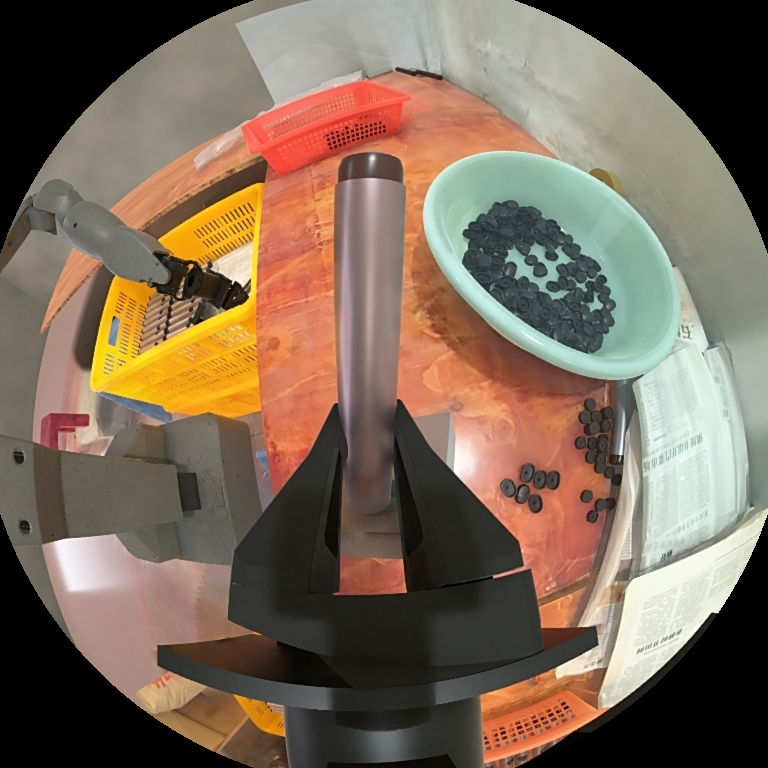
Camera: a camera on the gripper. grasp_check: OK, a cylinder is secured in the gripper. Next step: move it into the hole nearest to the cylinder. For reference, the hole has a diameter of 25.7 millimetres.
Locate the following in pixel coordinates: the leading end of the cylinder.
[368, 496]

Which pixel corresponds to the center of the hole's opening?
[381, 495]

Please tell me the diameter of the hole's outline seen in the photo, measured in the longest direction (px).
48 px

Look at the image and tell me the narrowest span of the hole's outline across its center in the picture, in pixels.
31 px

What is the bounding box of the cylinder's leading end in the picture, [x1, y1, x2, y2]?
[345, 480, 390, 514]

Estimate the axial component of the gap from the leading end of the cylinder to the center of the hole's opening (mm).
6 mm

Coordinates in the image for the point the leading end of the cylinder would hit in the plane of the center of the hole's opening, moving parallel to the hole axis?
[372, 504]

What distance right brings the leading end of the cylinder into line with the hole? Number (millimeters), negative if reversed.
7

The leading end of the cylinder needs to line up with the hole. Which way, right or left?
Right

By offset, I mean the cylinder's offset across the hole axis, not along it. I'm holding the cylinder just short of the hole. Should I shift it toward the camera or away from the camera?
I should shift it away from the camera.

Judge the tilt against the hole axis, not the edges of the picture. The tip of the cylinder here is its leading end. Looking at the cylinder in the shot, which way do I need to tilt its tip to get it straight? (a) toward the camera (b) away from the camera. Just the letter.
a

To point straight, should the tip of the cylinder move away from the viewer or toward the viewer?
toward

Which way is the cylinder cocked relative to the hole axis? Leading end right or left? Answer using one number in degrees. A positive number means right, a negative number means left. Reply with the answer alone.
-15.2

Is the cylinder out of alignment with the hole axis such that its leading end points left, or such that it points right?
Left
